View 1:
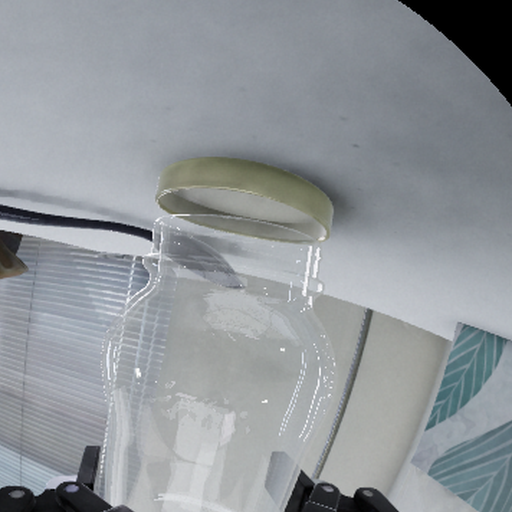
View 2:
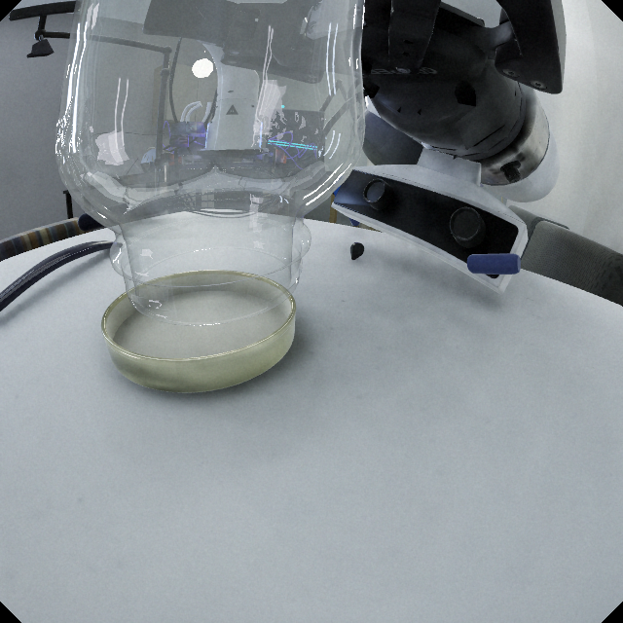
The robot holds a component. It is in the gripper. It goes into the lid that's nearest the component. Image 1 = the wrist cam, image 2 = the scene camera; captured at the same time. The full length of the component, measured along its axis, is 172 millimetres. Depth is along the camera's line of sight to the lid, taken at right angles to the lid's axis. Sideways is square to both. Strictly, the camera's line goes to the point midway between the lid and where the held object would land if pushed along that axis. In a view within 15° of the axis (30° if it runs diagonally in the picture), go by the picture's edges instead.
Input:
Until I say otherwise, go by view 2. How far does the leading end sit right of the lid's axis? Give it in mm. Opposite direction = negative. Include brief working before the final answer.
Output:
Leading end at (212, 277), lid at (197, 302)
Gap along the axis ≈ 6.6 mm
Pushed straight in, it lands at (213, 294)
Its miss has a component of 17.4 px right
Scale that way ≈ 2.9 px/mm
Offset = 17.4 / 2.9 = 6.0 mm
Answer: 6.0
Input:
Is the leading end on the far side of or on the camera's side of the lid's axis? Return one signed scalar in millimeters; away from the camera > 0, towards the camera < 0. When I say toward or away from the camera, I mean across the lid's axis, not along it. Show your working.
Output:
View 2: leading end at (212, 277), lid at (197, 302)
View 1: leading end at (238, 230), lid at (242, 218)
Let g be the gap along the axis, d the offset away from view 2's camera, and s the offset to the right in view 2
s ≈ 6.0 mm
In view 2 it looks 7.8 mm out along the axis: 0.91 g + 0.41 d - 0.01 s = 7.8
In view 1 it looks -0.7 mm across the axis (right is positive): -0.85 d + 0.53 s = -0.7
Solving: g = 6.6 mm, d = 4.6 mm
Answer: 4.6
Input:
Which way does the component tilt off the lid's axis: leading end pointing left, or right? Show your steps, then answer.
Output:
Leading end at (212, 277)
50 mm back along its center line: (208, 122)
If it were straight, that would be at (212, 124)
The difference has a component of 4.9 px left
At about 3.35 px/mm, that's 4.9 / 3.35 = 1.5 mm
Its back end leans asin(1.5 / 50) = 2° that way, so its leading end points right
Answer: right
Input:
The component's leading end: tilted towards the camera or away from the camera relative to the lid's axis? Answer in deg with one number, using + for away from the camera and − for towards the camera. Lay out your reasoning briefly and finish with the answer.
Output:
If it were straight, the component would be seen about 70° from end-on
It's seen about 65° from end-on
Its back end leans 70 - 65 = 5° towards the camera, so its leading end points away from the camera
Answer: 5
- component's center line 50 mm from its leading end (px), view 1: (220, 365)
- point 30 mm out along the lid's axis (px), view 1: (228, 295)
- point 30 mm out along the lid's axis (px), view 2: (191, 210)
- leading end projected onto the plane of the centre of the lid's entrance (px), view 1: (241, 213)
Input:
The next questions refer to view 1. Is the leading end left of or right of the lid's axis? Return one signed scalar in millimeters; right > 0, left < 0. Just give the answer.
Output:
-0.7
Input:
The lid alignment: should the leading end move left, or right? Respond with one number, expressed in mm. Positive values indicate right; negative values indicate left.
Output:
0.7
